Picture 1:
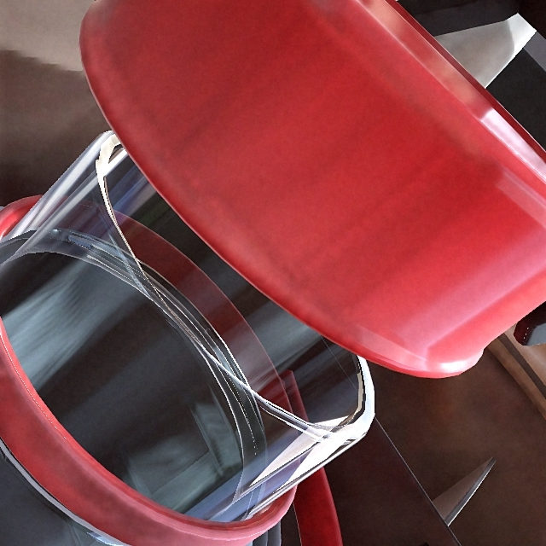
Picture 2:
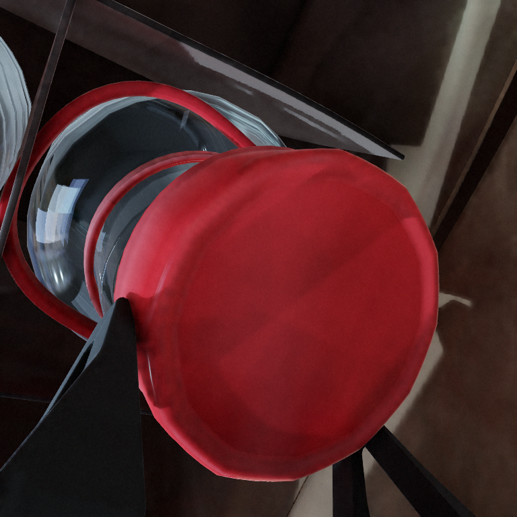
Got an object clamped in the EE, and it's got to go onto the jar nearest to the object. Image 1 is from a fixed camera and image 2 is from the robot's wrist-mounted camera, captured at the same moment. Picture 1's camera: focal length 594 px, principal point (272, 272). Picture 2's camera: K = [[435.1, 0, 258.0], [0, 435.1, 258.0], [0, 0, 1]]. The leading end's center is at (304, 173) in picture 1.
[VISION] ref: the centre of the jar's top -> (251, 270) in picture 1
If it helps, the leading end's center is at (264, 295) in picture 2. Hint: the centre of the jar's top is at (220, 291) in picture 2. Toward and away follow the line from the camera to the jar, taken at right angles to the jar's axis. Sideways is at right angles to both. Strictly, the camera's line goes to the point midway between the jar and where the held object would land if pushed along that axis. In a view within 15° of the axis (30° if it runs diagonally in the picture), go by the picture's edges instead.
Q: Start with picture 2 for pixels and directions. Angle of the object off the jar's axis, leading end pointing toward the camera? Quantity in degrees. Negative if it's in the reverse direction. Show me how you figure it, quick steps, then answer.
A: Leading end at (264, 295)
30 mm back along its center line: (307, 320)
If it were straight, that would be at (300, 335)
The difference has a component of 6.1 px toward the camera
At about 2.42 px/mm, that's 6.1 / 2.42 = 2.5 mm
Its rear end leans asin(2.5 / 30) = 5° that way, so its leading end points away from the camera
=> -5
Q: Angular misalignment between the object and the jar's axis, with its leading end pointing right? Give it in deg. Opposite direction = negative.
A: -9
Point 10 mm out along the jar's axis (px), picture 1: (280, 245)
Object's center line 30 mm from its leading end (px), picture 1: (399, 69)
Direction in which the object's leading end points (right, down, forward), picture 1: [-0.62, 0.63, 0.46]
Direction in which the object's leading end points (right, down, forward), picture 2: [-0.44, -0.19, 0.88]
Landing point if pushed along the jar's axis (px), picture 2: (239, 268)
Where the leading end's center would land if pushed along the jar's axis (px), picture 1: (218, 252)
